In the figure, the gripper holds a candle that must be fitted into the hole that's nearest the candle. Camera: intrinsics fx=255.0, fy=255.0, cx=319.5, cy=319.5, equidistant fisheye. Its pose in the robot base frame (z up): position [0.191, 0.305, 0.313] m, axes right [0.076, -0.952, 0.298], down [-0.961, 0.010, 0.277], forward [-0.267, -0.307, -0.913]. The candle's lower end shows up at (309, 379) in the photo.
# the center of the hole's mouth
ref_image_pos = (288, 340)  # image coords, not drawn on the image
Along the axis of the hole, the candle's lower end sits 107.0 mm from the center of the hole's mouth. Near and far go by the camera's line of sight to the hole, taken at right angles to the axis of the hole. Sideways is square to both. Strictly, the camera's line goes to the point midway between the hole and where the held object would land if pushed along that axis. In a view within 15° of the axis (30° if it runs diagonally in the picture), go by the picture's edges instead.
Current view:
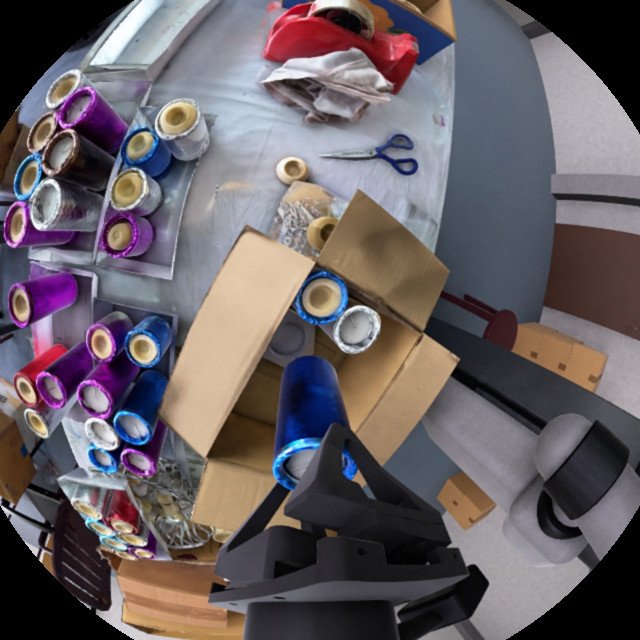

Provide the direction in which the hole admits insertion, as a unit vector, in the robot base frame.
[0.00, 0.00, -1.00]

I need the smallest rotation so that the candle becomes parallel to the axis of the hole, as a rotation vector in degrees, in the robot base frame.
[13, 3, 0]

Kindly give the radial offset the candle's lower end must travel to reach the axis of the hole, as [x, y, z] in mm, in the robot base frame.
[-2.1, -0.4, 0.0]

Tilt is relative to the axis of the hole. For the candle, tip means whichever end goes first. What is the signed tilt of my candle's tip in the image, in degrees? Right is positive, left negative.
13°

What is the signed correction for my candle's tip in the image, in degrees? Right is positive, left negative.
-13°

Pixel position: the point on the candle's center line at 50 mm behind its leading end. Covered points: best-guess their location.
(311, 412)

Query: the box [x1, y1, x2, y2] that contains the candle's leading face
[282, 354, 336, 400]

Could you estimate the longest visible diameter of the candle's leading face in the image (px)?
54 px

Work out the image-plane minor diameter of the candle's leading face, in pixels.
46 px

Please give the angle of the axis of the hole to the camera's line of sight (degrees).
23°

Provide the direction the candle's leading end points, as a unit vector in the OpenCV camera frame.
[-0.07, -0.32, 0.95]

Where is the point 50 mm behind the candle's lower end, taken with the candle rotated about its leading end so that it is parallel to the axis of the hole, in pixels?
(326, 409)

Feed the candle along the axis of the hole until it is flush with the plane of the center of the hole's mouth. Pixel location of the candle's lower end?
(288, 339)
